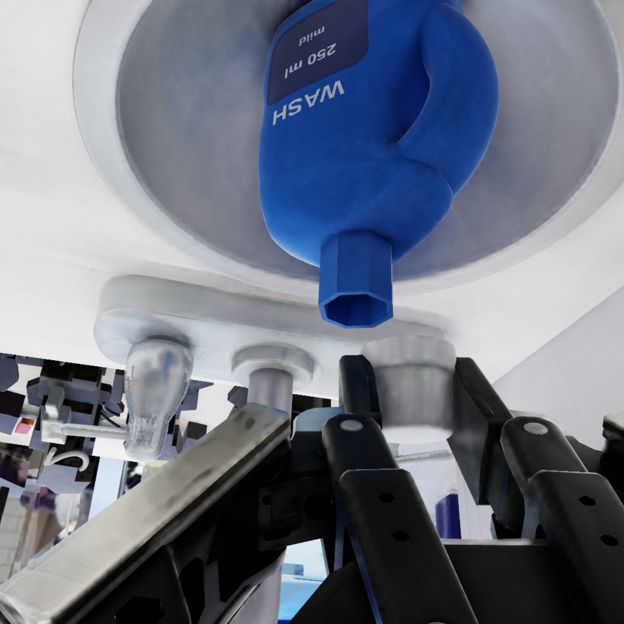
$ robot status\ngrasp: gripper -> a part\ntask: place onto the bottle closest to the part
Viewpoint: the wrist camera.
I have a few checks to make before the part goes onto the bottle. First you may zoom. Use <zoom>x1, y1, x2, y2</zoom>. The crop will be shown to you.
<zoom>290, 230, 550, 490</zoom>
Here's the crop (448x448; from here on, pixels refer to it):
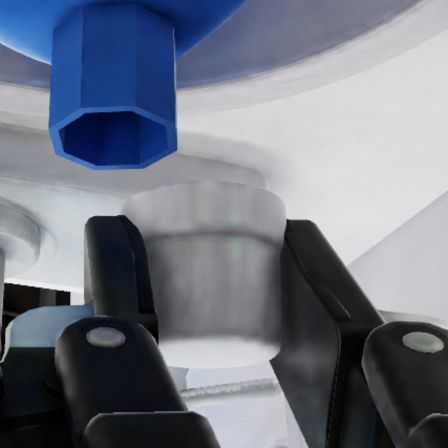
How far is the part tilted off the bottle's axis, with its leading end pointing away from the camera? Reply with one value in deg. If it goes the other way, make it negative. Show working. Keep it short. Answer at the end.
If it were straight, the part would be seen about 63° from end-on
It's seen about 71° from end-on
Its rear end leans 71 - 63 = 8° further from the camera, so its leading end points nearer to the camera
Answer: -8
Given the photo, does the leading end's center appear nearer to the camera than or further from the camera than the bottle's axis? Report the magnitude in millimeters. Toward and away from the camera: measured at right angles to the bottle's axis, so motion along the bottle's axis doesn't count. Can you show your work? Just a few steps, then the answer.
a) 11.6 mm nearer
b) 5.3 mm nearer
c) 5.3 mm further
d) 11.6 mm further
Leading end at [202, 208], bottle at [114, 140]
Gap along the axis ≈ 5.9 mm
Pushed straight on, it lands at [200, 175]
Its miss has a component of 36.8 px further from the camera
Scale that way ≈ 3.18 px/mm
Offset = 36.8 / 3.18 = 11.6 mm
Answer: d
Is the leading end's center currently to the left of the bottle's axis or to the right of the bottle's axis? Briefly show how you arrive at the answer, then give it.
Leading end at [202, 208], bottle at [114, 140]
Gap along the axis ≈ 5.9 mm
Pushed straight on, it lands at [200, 175]
Its miss has a component of 85.9 px to the right
Scale that way ≈ 6.5 px/mm
Offset = 85.9 / 6.5 = 13.2 mm
Answer: right
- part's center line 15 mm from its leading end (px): [205, 302]
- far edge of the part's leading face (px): [200, 234]
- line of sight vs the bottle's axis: 60°
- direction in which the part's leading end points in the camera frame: [0.03, -0.92, 0.39]
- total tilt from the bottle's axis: 7°
